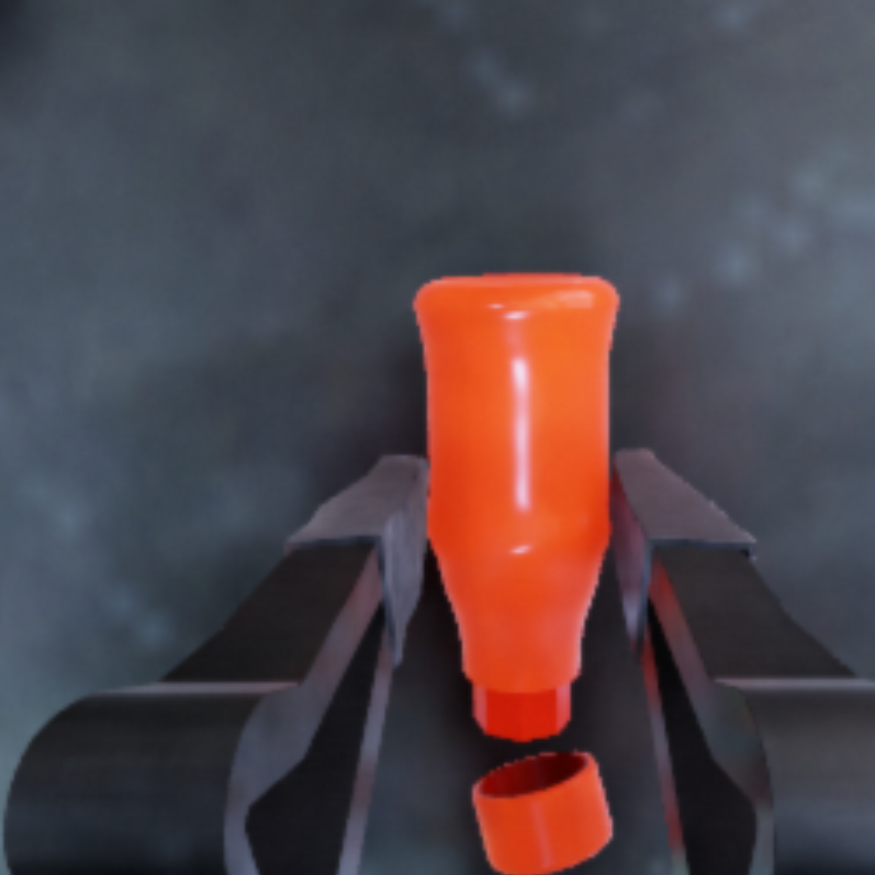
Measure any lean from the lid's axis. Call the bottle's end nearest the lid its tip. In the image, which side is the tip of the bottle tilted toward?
Left
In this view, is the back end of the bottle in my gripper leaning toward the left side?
No
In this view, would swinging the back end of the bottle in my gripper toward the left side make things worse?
No
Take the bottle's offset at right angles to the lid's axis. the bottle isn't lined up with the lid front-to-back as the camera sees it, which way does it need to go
forward, toward the camera
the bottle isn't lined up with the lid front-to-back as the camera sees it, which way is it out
back, away from the camera
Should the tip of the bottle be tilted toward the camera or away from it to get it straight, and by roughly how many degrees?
Toward the camera, 15°
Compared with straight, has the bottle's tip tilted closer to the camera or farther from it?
Farther from the camera.
